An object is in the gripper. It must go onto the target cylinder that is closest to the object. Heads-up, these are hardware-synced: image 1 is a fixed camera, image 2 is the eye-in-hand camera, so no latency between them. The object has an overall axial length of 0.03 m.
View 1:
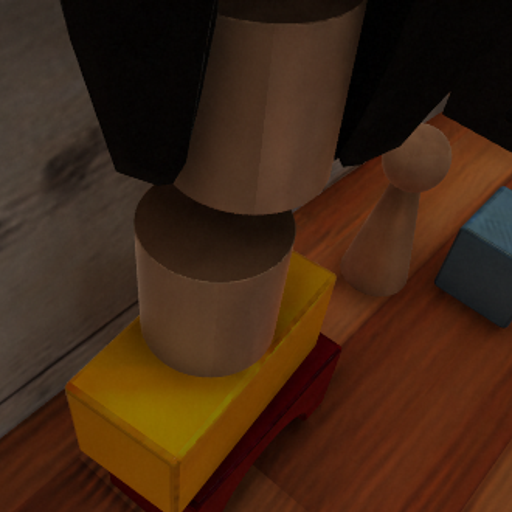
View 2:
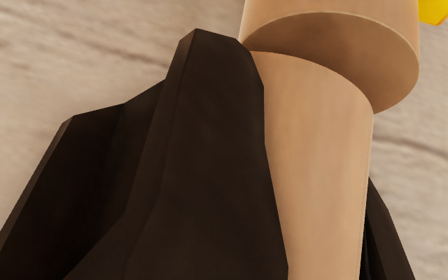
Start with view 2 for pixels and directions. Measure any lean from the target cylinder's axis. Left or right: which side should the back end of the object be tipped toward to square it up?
Right
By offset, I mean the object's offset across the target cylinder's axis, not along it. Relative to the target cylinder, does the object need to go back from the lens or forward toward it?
Back from the lens, 2.4 mm.
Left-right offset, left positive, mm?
7.0 mm
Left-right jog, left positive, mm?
-7.0 mm
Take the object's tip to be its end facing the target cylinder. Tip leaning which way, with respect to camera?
Toward the camera.
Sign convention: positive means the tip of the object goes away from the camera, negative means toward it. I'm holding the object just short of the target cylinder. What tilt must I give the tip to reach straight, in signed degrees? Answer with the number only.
2
